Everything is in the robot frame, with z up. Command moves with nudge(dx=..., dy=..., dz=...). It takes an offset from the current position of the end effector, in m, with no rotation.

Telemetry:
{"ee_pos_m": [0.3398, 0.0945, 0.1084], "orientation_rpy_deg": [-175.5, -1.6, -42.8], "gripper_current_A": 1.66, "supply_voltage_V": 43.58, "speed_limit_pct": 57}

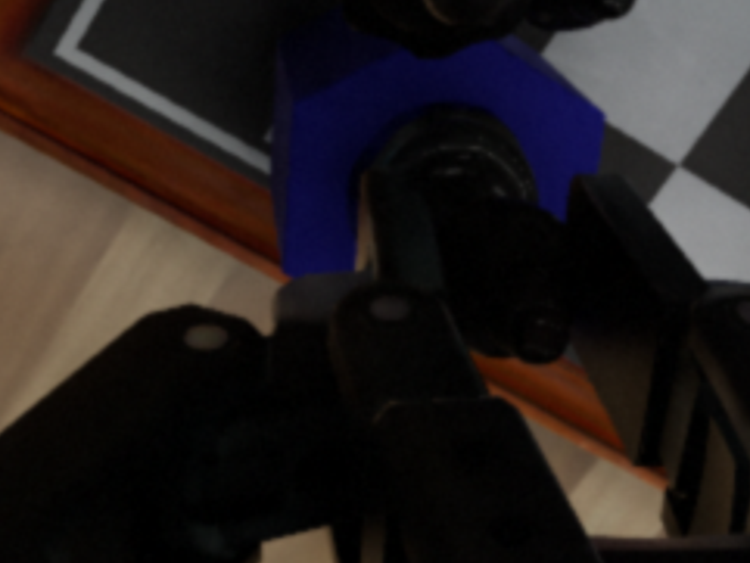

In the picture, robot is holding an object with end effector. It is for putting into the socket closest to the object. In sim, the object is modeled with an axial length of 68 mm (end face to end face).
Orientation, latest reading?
[-175.5, -1.6, -42.8]
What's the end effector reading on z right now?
0.1084 m
